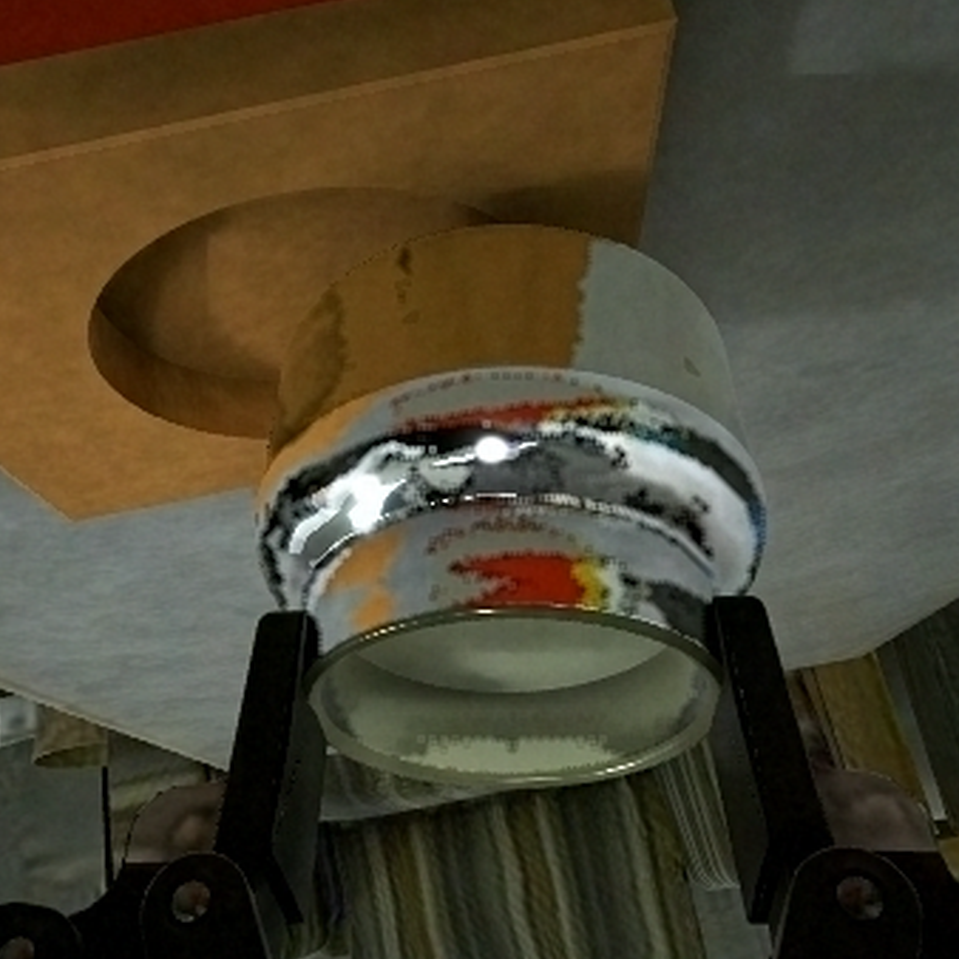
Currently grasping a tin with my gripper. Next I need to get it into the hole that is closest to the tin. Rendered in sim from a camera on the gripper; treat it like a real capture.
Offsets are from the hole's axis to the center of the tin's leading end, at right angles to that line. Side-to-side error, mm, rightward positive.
29.9 mm
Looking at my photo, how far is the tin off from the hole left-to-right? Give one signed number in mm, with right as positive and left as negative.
+29.9 mm
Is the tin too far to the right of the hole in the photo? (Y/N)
Y
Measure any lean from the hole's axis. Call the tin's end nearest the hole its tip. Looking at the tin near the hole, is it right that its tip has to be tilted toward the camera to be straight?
Yes
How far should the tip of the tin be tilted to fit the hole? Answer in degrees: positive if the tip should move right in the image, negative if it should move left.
-9°
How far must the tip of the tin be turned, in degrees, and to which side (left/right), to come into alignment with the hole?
9 degrees, left
